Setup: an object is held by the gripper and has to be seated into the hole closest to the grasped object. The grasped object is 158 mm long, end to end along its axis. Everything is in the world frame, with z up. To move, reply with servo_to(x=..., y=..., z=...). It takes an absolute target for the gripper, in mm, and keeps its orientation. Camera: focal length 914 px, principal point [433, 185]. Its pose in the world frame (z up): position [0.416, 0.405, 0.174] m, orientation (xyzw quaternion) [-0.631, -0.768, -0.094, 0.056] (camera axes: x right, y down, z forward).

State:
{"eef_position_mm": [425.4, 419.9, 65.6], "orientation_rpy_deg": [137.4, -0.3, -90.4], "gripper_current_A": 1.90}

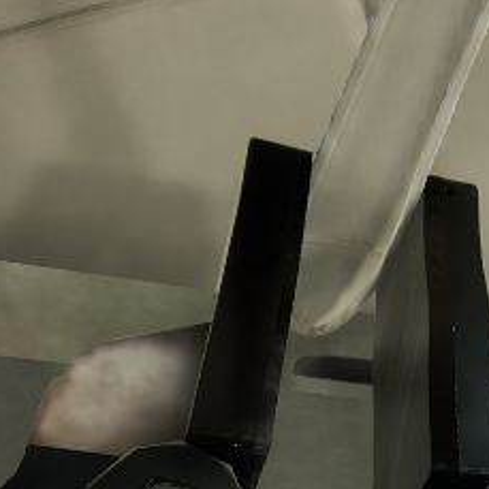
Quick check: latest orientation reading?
[137.4, -0.3, -90.4]
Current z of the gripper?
65.6 mm
